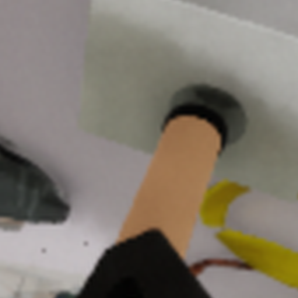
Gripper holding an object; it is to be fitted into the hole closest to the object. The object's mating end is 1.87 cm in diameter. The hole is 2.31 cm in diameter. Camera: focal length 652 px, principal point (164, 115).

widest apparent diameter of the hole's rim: 82 px
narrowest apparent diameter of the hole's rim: 59 px
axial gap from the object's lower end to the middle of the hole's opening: 0.4 mm
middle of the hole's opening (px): (206, 117)
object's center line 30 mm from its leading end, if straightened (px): (166, 204)

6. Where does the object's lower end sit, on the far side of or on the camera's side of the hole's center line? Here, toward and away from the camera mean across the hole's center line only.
far side
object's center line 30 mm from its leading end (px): (167, 204)
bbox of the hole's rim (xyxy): [167, 84, 247, 147]
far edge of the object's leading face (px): (188, 148)
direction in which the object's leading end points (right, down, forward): [0.28, -0.64, 0.71]
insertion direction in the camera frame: [0.29, -0.64, 0.71]
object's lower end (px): (197, 127)
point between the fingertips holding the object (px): (151, 265)
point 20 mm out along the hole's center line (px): (187, 166)
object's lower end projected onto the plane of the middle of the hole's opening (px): (197, 126)
